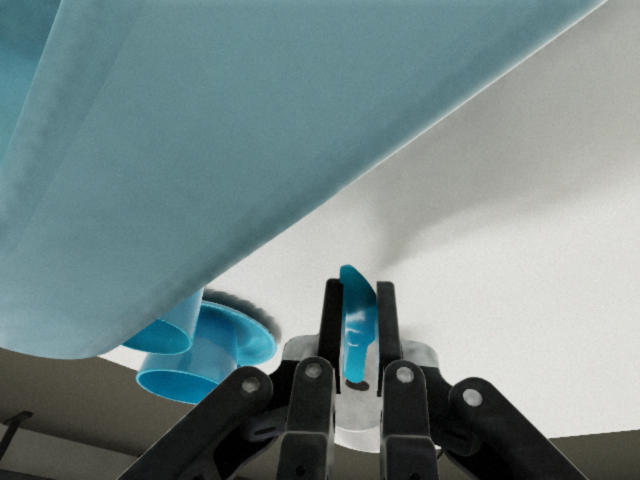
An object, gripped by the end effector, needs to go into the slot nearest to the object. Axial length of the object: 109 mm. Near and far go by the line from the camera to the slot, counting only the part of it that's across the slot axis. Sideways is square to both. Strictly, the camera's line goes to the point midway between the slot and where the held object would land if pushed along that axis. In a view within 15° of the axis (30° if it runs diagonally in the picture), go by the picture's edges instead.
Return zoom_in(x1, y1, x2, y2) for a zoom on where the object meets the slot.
zoom_in(290, 340, 390, 440)
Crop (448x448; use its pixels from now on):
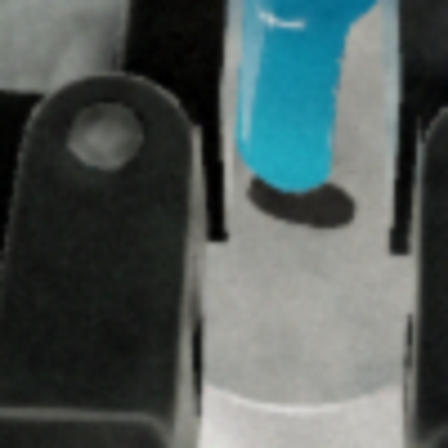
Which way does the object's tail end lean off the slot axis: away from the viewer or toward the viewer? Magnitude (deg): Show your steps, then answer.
Leading end at (282, 181)
30 mm back along its center line: (288, 84)
If it were straight, that would be at (236, 81)
The difference has a component of 22.6 px toward the viewer
At about 8.4 px/mm, that's 22.6 / 8.4 = 2.7 mm
Its tail end leans asin(2.7 / 30) = 5° that way, so its leading end points away from the viewer
Answer: 5° toward
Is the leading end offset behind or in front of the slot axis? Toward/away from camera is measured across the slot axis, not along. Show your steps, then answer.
Leading end at (282, 181), slot at (301, 200)
Gap along the axis ≈ 14.8 mm
Pushed straight in, it lands at (302, 224)
Its miss has a component of 22.5 px toward the viewer
Scale that way ≈ 7.56 px/mm
Offset = 22.5 / 7.56 = 3.0 mm
Answer: In front
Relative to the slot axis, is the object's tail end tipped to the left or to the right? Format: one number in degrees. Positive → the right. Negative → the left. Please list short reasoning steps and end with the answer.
Leading end at (282, 181)
30 mm back along its center line: (288, 84)
If it were straight, that would be at (236, 81)
The difference has a component of 45.5 px to the right
At about 8.97 px/mm, that's 45.5 / 8.97 = 5.1 mm
Its tail end leans asin(5.1 / 30) = 10° that way, so its leading end points to the left
Answer: 10
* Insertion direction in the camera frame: [0.23, 0.63, 0.74]
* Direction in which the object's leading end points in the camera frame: [0.04, 0.63, 0.78]
